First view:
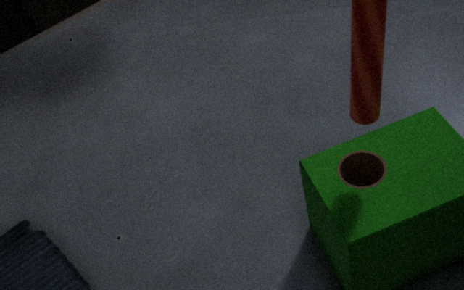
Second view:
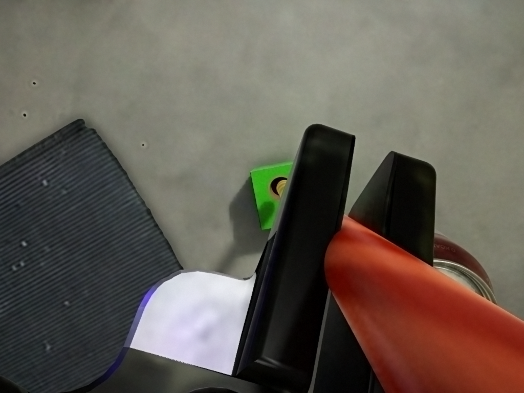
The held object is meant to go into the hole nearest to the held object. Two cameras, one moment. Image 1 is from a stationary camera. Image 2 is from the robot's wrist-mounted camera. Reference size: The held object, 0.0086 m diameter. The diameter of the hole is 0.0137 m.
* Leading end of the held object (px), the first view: [364, 115]
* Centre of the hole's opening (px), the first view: [361, 169]
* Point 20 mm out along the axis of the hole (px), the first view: [360, 127]
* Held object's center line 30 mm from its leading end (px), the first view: [368, 29]
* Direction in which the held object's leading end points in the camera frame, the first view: [0.14, 0.70, 0.70]
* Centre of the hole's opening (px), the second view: [281, 188]
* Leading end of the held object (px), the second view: [284, 187]
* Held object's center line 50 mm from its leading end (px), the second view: [290, 193]
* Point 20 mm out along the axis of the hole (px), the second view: [280, 192]
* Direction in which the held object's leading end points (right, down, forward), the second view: [0.00, -0.07, 1.00]
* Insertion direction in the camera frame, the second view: [0.07, -0.13, 0.99]
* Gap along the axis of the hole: 0.0215 m
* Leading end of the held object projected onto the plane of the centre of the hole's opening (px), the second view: [285, 183]
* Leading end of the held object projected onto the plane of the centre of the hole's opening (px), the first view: [365, 160]
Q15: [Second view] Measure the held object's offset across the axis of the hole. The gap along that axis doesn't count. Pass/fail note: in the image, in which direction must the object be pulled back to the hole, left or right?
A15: Left
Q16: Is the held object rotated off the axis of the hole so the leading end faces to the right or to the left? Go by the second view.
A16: Left
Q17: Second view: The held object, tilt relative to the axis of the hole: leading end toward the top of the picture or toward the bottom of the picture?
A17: Down
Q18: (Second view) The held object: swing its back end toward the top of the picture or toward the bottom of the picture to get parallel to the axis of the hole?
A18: Down
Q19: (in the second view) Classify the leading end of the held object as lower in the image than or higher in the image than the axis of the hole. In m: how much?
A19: Higher, 0.0028 m
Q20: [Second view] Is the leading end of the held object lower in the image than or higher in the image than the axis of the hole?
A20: Higher
